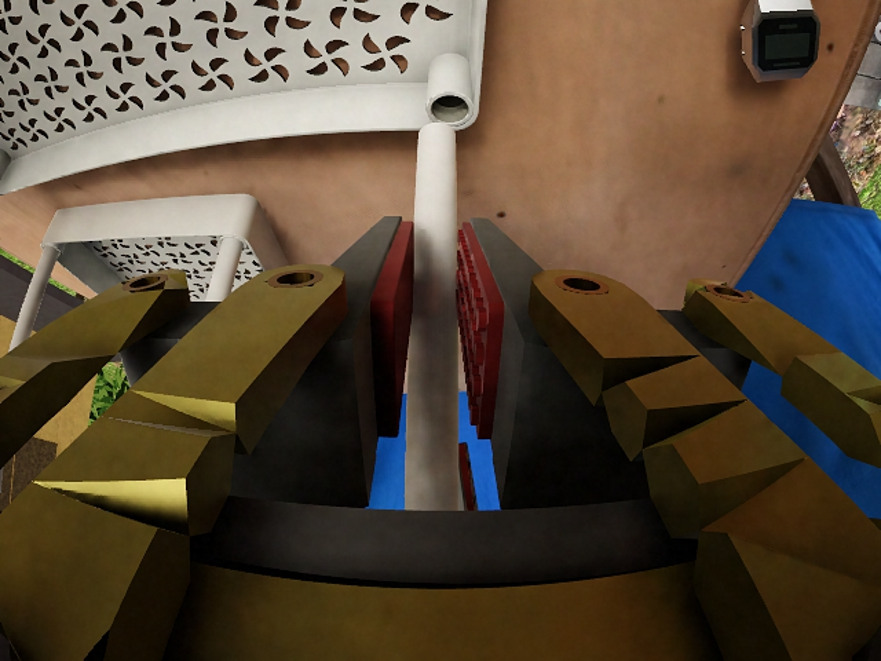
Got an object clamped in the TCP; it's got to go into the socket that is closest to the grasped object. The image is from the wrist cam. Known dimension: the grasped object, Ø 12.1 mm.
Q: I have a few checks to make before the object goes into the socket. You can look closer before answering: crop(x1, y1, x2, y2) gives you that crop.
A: crop(350, 70, 550, 270)
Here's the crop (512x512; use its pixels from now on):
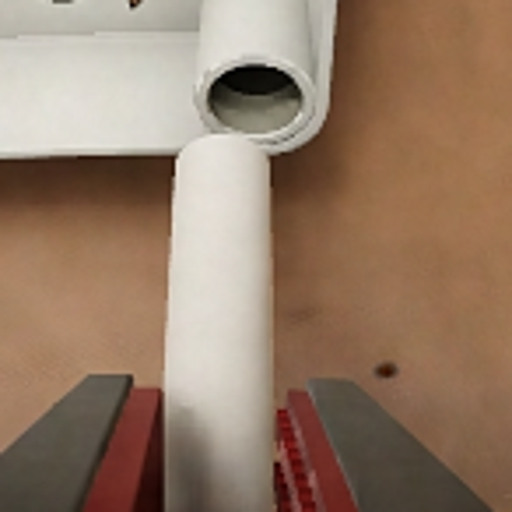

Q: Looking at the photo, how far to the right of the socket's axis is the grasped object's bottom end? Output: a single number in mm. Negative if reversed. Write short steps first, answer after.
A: Leading end at [222, 167], socket at [255, 102]
Gap along the axis ≈ 8.8 mm
Pushed straight in, it lands at [224, 123]
Its miss has a component of 29.8 px to the left
Scale that way ≈ 7.55 px/mm
Offset = 29.8 / 7.55 = 3.9 mm
=> -3.9

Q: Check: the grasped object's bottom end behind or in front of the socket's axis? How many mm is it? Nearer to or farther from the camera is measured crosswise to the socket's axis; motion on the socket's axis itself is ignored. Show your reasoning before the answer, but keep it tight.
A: Leading end at [222, 167], socket at [255, 102]
Gap along the axis ≈ 8.8 mm
Pushed straight in, it lands at [224, 123]
Its miss has a component of 22.5 px away from the viewer
Scale that way ≈ 5.56 px/mm
Offset = 22.5 / 5.56 = 4.0 mm
=> behind, 4.0 mm
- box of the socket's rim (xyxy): [208, 66, 302, 136]
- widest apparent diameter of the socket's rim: 94 px
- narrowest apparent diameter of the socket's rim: 69 px
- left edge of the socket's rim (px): [207, 100]
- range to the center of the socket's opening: 15.1 cm
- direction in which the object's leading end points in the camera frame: [0.01, -0.93, 0.36]
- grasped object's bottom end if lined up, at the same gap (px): [254, 145]
